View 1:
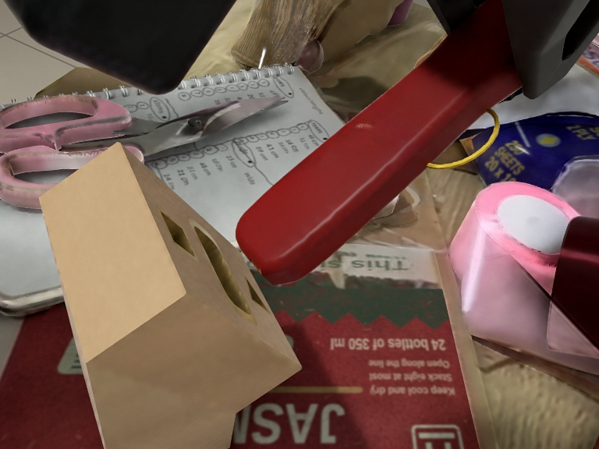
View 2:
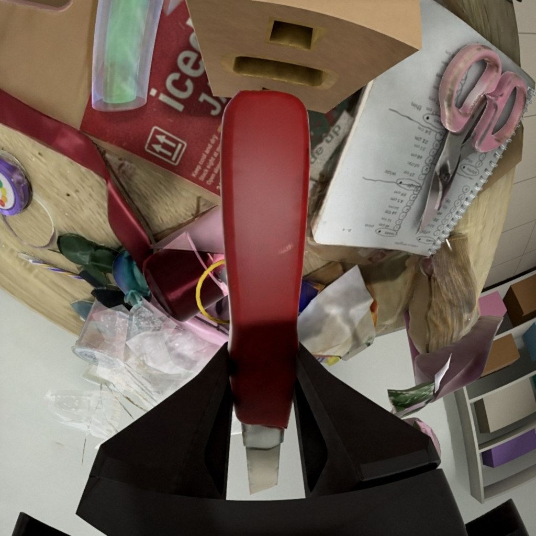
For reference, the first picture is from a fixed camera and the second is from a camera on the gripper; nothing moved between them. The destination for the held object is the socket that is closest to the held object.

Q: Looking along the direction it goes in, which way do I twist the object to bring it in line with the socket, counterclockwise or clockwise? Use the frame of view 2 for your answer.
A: Twist it 7° counterclockwise.
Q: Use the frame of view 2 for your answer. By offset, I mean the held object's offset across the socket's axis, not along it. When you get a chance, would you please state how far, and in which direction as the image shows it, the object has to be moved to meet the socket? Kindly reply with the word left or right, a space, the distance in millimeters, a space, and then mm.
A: right 3.5 mm
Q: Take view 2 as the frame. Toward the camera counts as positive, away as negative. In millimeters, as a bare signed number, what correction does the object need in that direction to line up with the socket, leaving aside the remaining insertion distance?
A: 0.9
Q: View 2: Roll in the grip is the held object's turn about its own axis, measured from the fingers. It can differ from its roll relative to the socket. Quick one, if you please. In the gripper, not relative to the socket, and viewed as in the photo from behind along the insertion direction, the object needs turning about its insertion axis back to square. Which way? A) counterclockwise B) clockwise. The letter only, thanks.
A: A
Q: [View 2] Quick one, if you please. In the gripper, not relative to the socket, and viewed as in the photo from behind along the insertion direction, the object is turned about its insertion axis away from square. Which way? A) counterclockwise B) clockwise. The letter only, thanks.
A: B
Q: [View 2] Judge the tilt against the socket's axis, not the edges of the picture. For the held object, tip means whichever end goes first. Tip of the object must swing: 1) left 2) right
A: 2
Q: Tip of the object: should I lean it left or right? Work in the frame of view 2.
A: Right.
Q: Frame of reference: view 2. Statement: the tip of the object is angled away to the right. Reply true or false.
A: false
